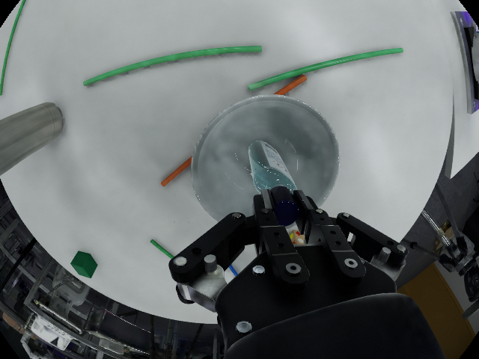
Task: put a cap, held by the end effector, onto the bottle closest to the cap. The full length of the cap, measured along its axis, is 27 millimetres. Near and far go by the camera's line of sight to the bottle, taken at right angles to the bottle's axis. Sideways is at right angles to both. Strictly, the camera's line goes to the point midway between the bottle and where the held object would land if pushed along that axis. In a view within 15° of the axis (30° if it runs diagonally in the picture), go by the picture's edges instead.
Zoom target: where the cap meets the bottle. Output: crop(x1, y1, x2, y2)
crop(230, 170, 330, 270)
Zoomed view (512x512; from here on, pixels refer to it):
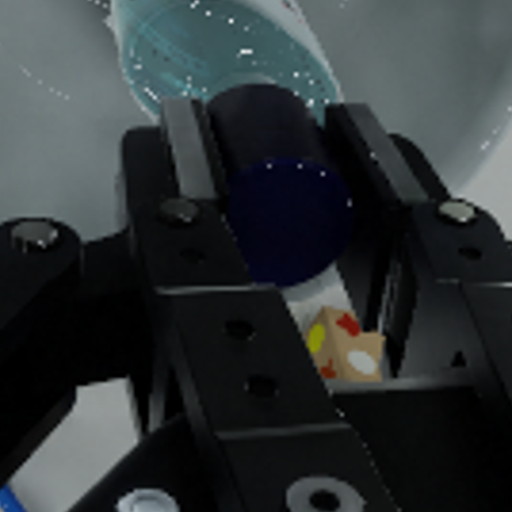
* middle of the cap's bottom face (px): [252, 143]
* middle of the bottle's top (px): [243, 107]
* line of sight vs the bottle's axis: 35 degrees
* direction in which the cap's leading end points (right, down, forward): [0.02, -0.42, 0.91]
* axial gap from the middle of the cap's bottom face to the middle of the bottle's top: 11 mm
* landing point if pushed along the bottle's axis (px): [240, 109]
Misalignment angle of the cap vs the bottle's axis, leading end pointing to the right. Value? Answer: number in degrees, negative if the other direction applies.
1
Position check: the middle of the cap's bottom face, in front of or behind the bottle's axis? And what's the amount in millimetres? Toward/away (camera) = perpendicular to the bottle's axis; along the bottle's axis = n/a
0 mm
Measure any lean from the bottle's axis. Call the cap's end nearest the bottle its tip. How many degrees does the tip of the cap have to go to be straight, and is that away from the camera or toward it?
5°, toward the camera
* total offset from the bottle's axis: 1 mm
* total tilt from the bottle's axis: 5 degrees
